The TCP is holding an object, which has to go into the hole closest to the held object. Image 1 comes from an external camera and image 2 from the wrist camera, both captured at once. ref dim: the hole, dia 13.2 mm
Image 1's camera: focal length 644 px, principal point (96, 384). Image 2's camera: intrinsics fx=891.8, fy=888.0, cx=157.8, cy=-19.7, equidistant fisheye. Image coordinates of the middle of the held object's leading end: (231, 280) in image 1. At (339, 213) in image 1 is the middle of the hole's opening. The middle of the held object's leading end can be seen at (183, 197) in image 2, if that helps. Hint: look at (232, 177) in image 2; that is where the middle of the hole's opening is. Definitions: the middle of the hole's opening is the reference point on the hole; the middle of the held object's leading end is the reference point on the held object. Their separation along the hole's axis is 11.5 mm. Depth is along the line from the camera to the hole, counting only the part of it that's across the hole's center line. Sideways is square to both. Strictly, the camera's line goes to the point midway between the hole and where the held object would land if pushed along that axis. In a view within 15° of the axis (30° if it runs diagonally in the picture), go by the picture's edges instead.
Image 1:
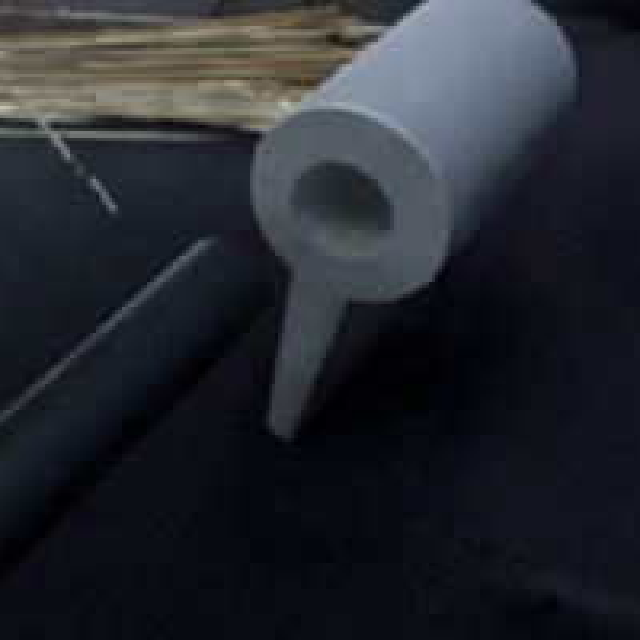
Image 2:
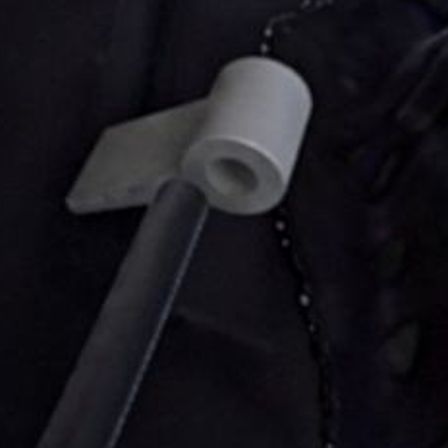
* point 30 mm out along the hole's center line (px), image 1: (175, 370)
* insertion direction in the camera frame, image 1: [0.69, -0.63, 0.36]
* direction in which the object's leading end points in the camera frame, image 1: [0.69, -0.62, 0.37]
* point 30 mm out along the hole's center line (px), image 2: (195, 272)
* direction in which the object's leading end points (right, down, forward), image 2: [0.31, -0.54, 0.78]
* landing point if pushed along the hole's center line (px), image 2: (197, 163)
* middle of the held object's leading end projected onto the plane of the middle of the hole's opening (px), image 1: (285, 230)
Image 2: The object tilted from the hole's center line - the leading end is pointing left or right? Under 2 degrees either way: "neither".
neither
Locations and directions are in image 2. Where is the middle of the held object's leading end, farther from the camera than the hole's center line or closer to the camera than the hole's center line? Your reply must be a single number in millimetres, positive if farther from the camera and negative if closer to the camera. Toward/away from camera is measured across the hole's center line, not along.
0.0
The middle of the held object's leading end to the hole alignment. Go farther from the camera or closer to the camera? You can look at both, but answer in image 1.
closer
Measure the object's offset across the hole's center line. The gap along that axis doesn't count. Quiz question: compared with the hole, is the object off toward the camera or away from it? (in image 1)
Away from it
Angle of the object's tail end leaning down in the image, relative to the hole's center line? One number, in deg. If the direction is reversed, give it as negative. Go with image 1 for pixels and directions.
0
